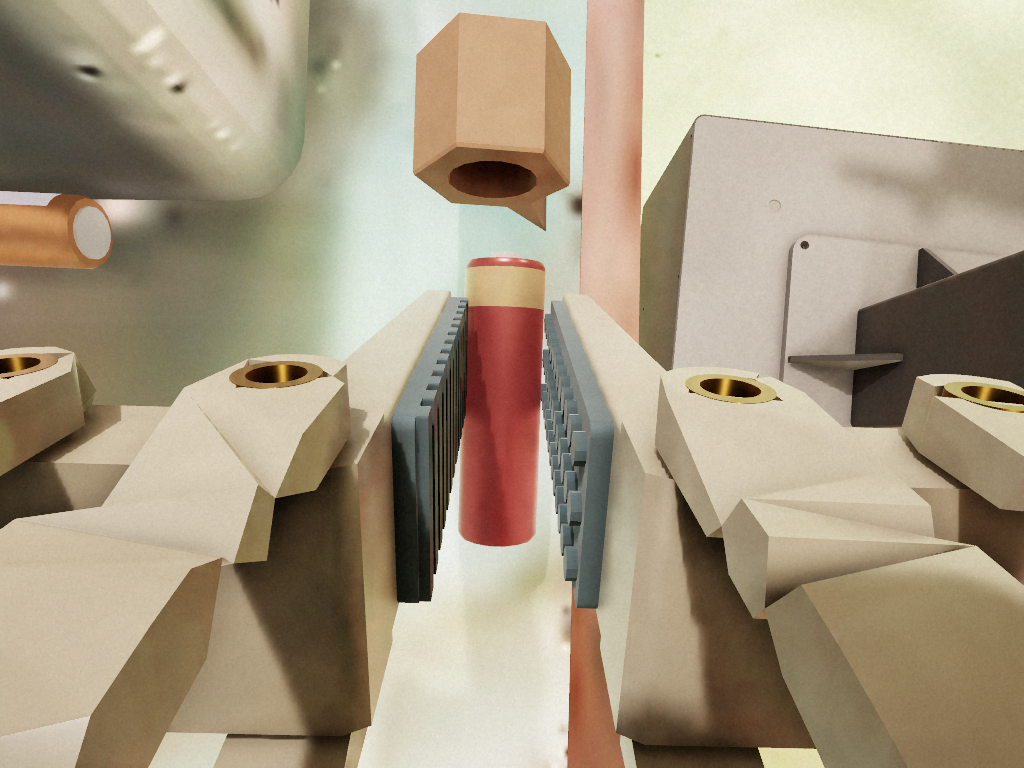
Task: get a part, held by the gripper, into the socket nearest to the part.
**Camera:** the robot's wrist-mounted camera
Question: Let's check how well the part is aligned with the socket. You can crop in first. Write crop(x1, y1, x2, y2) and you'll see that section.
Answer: crop(230, 40, 800, 610)
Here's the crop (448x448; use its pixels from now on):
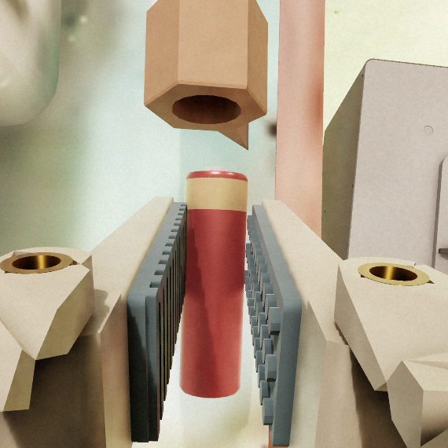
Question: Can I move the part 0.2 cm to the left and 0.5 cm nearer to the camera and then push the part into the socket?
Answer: No. Swing the part's tail end 8.0 degrees nearer to the camera, pivoting on its leading end. Then make that move, and guide it straight in.
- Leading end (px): (216, 167)
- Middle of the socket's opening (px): (206, 110)
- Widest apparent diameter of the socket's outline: 70 px
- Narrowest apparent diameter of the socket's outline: 29 px
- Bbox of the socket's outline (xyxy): [171, 95, 241, 124]
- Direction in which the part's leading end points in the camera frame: [0.03, -1.00, -0.05]
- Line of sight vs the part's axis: 81.1 degrees
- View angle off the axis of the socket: 66.8 degrees
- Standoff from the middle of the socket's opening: 1.1 cm
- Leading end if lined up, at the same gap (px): (205, 160)
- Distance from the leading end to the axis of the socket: 0.6 cm
